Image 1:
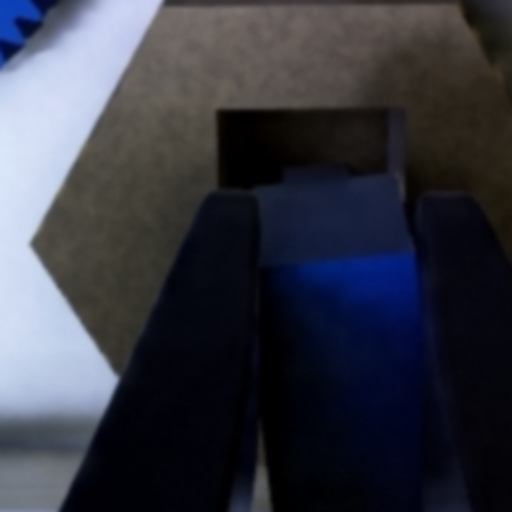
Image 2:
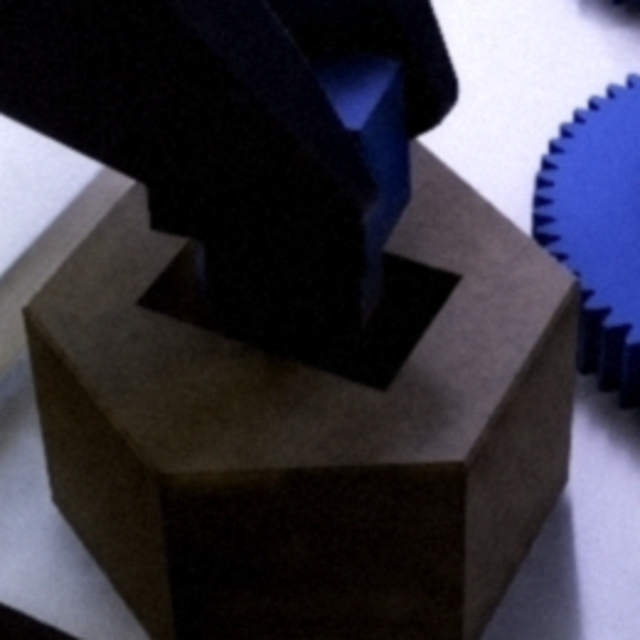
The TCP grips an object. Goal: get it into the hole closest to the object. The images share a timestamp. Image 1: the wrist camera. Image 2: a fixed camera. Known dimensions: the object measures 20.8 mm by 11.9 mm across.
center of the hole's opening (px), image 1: [311, 244]
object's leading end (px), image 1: [335, 248]
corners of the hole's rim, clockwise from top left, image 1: [216, 109], [405, 107], [402, 374], [221, 375]
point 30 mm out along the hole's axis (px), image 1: [323, 410]
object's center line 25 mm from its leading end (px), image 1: [341, 391]
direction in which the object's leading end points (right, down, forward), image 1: [0.04, -0.23, 0.97]
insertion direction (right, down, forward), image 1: [0.01, -0.20, 0.98]
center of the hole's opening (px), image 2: [298, 290]
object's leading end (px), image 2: [286, 299]
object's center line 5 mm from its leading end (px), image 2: [283, 257]
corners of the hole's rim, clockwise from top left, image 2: [222, 199], [463, 276], [384, 392], [134, 304]
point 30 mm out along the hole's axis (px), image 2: [286, 32]
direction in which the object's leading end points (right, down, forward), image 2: [0.11, 0.82, 0.56]
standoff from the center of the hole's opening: 0.7 mm
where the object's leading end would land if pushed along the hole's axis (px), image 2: [287, 304]
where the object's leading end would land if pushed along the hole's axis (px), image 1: [334, 245]
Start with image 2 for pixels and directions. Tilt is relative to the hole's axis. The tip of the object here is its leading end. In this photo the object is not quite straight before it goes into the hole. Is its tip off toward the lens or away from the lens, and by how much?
Toward the lens, 2°
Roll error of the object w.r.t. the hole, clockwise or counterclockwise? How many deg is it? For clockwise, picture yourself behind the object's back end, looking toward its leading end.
counterclockwise, 6 degrees
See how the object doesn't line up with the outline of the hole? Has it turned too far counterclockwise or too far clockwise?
counterclockwise
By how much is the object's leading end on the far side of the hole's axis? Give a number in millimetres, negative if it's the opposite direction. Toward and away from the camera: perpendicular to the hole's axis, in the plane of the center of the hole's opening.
-1.9
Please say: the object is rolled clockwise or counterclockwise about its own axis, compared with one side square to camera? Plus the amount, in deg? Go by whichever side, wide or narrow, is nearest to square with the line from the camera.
clockwise, 25 degrees
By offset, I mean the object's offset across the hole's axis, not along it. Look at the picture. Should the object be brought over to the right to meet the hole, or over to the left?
right
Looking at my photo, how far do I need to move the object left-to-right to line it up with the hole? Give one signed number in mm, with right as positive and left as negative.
+1.1 mm
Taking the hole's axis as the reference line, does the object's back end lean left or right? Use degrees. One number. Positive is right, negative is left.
-1
